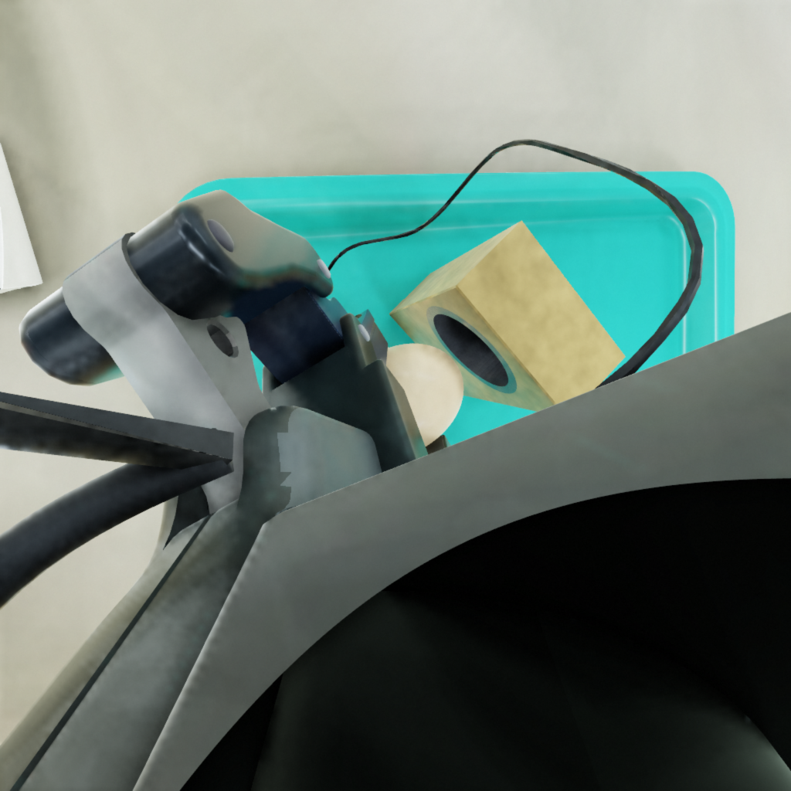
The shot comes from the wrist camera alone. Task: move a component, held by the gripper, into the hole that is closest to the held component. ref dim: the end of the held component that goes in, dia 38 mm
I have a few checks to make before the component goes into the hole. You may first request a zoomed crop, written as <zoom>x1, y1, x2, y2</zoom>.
<zoom>390, 240, 590, 440</zoom>
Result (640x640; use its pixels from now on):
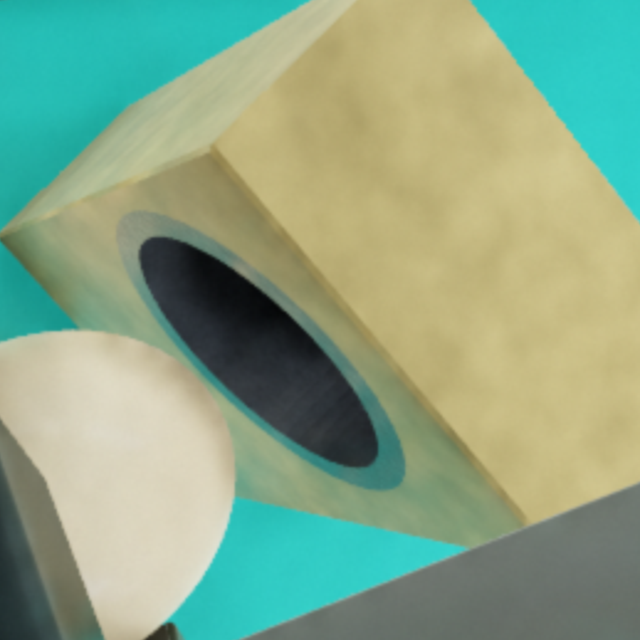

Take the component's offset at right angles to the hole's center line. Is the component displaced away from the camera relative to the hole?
No

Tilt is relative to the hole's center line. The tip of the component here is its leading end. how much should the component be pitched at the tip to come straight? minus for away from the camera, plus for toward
-3°

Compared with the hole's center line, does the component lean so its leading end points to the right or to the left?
right

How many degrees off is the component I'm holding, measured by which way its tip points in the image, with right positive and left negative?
14°

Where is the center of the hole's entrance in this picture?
(254, 355)

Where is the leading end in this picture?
(213, 402)

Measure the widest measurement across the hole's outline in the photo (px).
318 px

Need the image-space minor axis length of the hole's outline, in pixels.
96 px

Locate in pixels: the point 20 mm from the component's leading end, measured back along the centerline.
(78, 484)

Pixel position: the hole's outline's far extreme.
(224, 386)

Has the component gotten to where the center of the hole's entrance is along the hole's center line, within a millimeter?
no

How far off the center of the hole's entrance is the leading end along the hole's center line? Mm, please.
11 mm

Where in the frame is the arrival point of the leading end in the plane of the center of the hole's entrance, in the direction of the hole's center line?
(271, 343)

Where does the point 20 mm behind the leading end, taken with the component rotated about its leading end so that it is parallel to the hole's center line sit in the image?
(103, 514)
